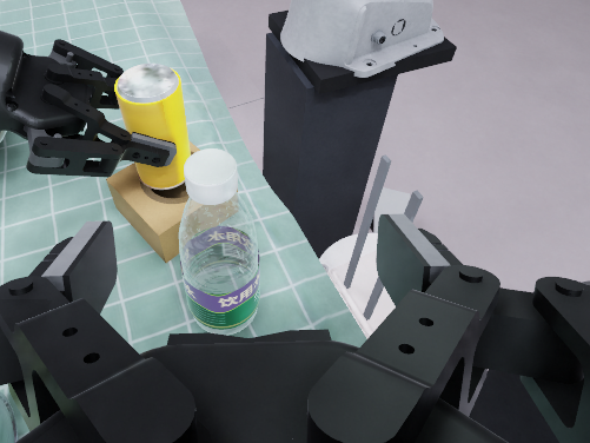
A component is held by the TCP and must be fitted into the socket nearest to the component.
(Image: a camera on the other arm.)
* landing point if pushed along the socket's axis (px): (165, 171)
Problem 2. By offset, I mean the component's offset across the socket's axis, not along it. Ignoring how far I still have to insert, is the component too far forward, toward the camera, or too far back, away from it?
It's too far back.
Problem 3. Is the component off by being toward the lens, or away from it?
Away from the lens, 7 mm.
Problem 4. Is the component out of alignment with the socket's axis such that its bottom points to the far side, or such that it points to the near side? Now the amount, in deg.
0°
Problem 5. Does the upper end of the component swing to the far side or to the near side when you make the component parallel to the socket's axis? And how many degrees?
0°
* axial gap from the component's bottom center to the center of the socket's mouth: 3 mm
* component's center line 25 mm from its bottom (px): (161, 150)
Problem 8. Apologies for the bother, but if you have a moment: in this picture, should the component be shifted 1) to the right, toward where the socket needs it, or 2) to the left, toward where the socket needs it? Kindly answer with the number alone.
1
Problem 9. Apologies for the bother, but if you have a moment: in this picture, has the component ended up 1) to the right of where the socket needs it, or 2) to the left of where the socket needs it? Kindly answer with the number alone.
2
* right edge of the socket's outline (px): (205, 170)
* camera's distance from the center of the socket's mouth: 42.8 cm
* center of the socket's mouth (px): (176, 175)
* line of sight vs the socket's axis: 42°
